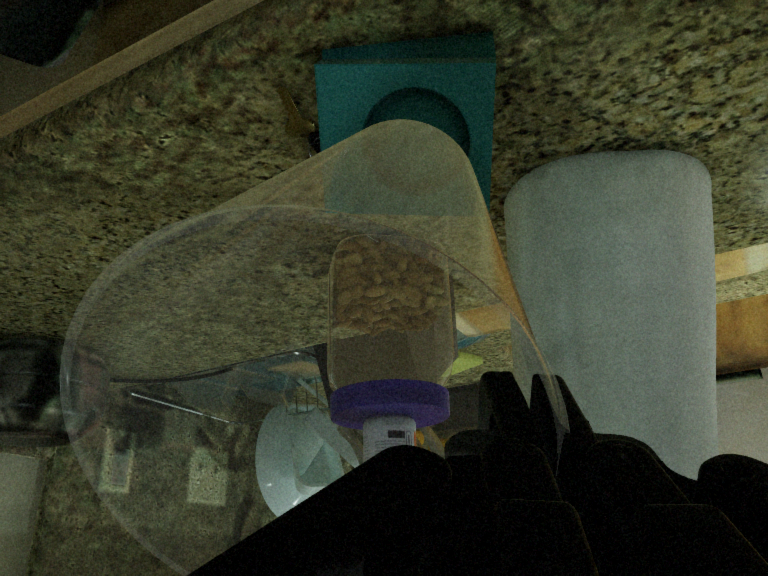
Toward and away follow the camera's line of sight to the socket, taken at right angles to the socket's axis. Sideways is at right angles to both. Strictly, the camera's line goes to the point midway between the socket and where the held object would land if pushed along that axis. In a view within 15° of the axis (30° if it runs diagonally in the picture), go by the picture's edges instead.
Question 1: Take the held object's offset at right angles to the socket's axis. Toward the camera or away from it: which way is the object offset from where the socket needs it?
Toward

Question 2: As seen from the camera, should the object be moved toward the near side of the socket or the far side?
far

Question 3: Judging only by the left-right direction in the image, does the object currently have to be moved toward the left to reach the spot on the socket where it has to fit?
Yes

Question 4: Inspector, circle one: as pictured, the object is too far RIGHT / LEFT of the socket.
Right

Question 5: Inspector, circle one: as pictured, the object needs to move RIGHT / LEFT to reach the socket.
Left
